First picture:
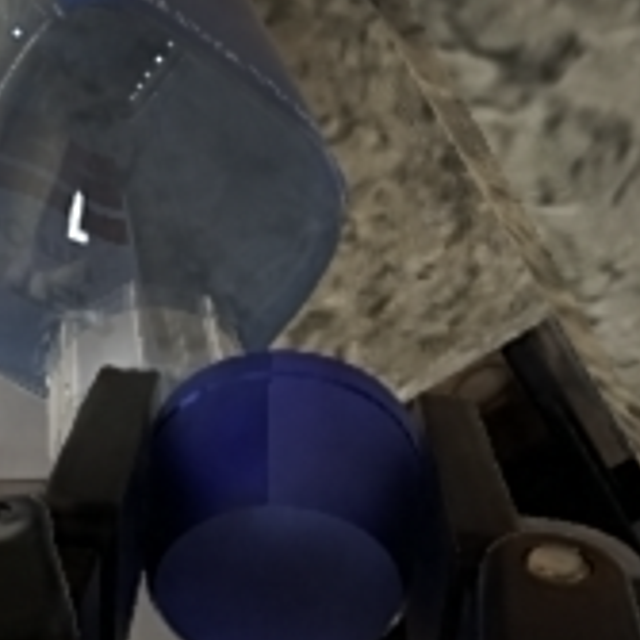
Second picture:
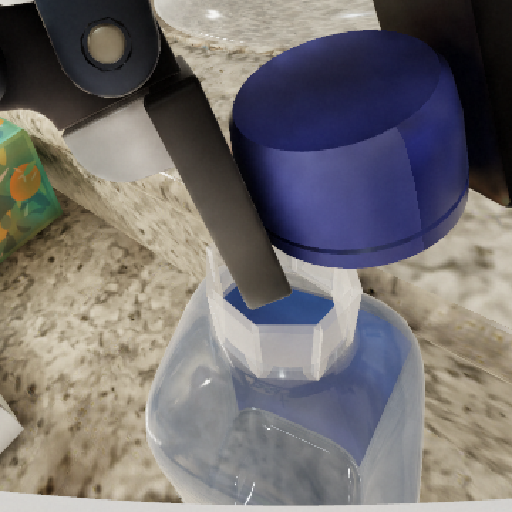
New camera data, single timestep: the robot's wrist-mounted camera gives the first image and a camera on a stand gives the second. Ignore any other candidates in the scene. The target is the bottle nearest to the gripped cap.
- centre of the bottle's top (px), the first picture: (158, 444)
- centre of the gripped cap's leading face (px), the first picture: (284, 453)
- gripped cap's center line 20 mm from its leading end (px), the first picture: (278, 584)
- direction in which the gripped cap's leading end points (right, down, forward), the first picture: [-0.01, -0.60, 0.80]
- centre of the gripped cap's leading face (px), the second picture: (345, 189)
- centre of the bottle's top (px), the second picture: (277, 266)
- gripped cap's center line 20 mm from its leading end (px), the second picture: (325, 94)
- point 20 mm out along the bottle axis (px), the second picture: (273, 183)
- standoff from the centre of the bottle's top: 9.0 mm
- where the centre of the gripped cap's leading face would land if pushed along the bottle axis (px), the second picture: (340, 224)
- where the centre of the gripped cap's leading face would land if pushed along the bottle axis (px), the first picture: (271, 405)

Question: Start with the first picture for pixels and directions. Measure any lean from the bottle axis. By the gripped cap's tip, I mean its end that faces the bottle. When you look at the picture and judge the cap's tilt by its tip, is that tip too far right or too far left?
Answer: The tip is too far right.

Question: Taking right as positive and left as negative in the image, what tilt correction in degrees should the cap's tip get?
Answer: -12°

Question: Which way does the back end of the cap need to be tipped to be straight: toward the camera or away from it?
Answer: The back end needs to be tipped away from the camera.

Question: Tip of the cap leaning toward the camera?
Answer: No

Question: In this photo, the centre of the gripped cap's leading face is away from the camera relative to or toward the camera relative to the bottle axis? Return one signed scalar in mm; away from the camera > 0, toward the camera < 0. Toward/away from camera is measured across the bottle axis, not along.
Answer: -2.6

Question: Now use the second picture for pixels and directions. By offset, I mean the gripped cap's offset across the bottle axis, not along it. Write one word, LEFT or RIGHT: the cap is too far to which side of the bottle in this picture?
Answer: RIGHT

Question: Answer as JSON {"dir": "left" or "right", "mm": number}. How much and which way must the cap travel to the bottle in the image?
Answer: {"dir": "left", "mm": 10.0}
